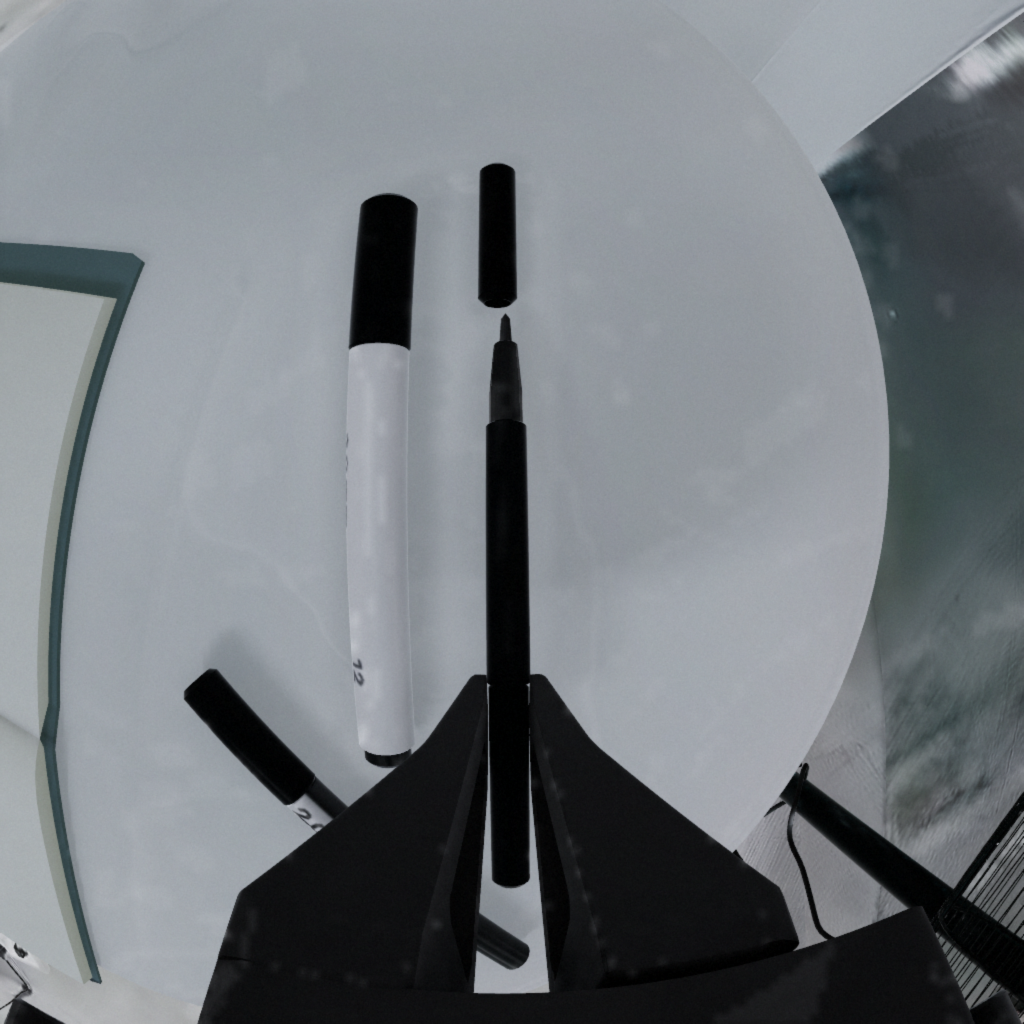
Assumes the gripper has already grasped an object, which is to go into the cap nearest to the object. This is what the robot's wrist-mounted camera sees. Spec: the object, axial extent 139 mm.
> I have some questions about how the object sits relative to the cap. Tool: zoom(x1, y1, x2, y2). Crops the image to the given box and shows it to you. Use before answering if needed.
zoom(410, 270, 590, 450)
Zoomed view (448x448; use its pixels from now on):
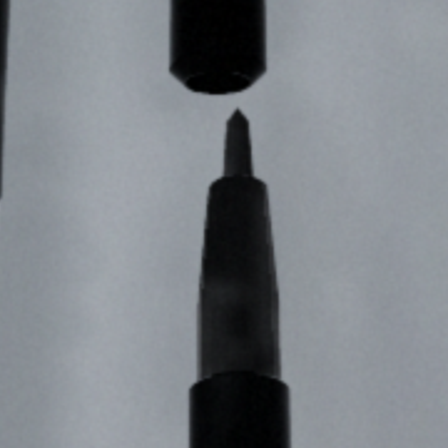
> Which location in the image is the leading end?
(237, 107)
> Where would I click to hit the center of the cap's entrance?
(218, 83)
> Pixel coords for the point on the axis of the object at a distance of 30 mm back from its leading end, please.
(239, 373)
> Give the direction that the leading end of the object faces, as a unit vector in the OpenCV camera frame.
[-0.01, -0.98, 0.20]
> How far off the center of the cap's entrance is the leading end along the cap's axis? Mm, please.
3.0 mm
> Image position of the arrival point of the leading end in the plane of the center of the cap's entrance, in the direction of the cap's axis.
(237, 80)
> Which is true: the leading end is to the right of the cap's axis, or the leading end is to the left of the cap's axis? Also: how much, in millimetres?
right, 2.0 mm
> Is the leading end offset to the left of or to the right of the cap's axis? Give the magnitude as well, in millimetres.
right, 2.0 mm
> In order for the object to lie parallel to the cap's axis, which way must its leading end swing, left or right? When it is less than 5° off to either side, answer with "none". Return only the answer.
none
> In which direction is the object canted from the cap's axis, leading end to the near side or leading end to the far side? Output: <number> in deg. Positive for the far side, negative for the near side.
14
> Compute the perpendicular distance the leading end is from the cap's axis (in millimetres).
2.1 mm
